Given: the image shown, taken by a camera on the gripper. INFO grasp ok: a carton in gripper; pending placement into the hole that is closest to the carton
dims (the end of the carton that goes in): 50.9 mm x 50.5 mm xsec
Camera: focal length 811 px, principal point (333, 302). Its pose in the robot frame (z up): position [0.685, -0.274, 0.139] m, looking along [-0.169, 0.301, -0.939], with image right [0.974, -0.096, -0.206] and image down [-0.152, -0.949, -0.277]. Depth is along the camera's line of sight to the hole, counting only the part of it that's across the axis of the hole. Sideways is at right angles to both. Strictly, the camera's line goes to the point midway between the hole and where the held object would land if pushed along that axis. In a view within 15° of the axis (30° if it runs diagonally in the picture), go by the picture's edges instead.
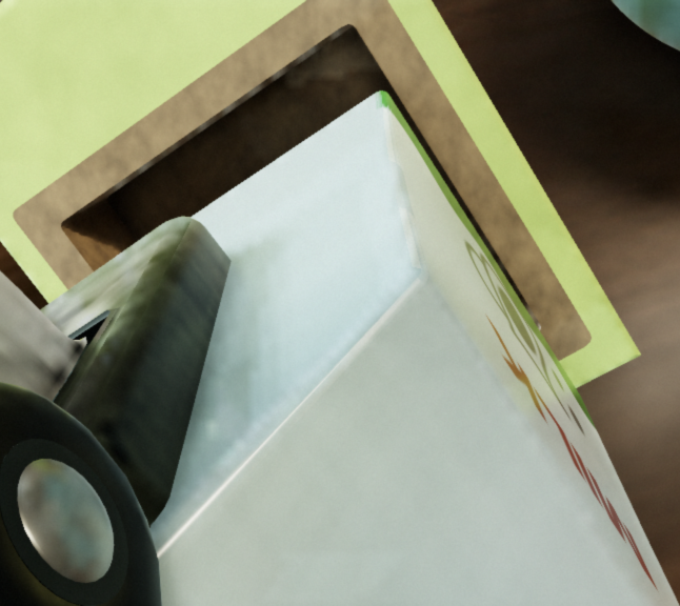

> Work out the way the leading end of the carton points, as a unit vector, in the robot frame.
[-0.08, 0.67, -0.74]
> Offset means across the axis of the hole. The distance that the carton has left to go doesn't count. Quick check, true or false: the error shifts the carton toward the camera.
False
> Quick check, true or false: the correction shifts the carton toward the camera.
True
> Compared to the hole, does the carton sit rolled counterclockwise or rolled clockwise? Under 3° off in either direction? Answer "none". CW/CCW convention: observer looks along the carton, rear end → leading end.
none
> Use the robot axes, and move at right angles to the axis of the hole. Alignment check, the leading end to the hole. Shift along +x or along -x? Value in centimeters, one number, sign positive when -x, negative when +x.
0.49
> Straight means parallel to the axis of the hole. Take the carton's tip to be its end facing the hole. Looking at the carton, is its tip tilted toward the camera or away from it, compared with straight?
toward
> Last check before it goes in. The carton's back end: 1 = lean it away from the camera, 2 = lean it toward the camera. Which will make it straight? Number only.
2
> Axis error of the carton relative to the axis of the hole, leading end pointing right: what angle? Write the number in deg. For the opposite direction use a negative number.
-7
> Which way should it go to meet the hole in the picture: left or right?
Left
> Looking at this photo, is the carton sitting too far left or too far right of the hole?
It's sitting too far right.
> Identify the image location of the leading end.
(323, 354)
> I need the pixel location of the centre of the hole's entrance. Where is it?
(299, 278)
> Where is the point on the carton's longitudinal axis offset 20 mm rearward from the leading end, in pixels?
(320, 440)
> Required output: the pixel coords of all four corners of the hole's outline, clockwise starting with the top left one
(58, 224), (351, 18), (545, 333), (257, 487)
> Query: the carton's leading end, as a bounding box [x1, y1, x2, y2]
[52, 84, 583, 559]
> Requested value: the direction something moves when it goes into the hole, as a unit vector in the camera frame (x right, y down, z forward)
[0.11, -0.33, 0.94]
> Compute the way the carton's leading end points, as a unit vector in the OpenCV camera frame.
[0.01, -0.42, 0.91]
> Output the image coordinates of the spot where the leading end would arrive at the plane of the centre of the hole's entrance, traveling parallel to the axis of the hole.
(338, 309)
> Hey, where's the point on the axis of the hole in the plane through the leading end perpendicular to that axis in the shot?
(278, 319)
